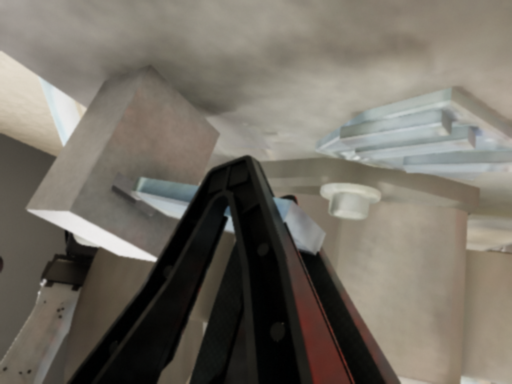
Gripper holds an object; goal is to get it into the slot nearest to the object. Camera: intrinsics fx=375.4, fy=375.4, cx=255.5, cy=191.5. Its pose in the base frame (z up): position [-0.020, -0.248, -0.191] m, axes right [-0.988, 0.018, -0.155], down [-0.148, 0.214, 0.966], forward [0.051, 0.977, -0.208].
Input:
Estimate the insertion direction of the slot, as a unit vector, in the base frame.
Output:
[0.80, 0.60, 0.00]
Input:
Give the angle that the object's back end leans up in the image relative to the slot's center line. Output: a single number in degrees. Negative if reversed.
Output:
-7
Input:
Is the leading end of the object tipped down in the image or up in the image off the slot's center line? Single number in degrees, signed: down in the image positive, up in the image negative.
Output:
-7
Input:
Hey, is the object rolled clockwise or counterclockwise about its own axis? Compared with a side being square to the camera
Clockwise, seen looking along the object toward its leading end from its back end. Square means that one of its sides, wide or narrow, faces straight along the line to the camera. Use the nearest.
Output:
clockwise
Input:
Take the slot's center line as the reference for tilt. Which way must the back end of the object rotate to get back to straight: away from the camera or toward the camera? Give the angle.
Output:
Away from the camera, 2°
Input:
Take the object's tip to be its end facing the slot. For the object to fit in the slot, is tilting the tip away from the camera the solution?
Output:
No
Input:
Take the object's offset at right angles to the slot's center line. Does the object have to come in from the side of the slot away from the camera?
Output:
Yes
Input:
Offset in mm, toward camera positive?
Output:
-5 mm
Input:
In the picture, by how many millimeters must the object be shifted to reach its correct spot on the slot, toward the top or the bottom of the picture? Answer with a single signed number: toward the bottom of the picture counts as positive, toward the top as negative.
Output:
-1 mm
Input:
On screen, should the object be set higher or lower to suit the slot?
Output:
higher
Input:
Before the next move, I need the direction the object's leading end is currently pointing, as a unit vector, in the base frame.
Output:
[0.79, 0.60, -0.13]
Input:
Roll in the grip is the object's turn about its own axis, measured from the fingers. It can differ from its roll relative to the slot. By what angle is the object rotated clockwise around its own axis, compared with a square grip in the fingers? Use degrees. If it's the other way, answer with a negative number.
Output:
2
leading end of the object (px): (154, 197)
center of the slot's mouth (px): (136, 195)
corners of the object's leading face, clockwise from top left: (138, 176), (176, 202), (169, 217), (129, 192)
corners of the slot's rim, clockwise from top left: (118, 171), (160, 200), (152, 217), (108, 189)
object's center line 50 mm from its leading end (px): (264, 222)
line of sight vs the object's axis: 35°
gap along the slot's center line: 0.4 cm
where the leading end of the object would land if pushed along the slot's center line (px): (147, 197)
